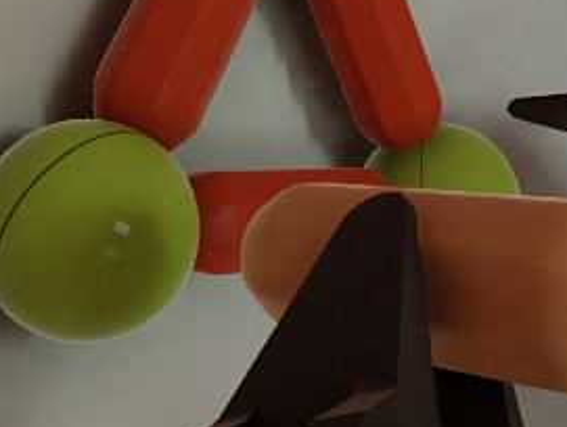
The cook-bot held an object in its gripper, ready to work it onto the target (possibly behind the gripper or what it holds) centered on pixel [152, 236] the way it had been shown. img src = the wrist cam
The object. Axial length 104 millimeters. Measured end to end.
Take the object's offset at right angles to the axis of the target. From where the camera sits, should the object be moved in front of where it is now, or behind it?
behind
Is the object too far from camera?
No
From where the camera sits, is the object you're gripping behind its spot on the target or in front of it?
In front
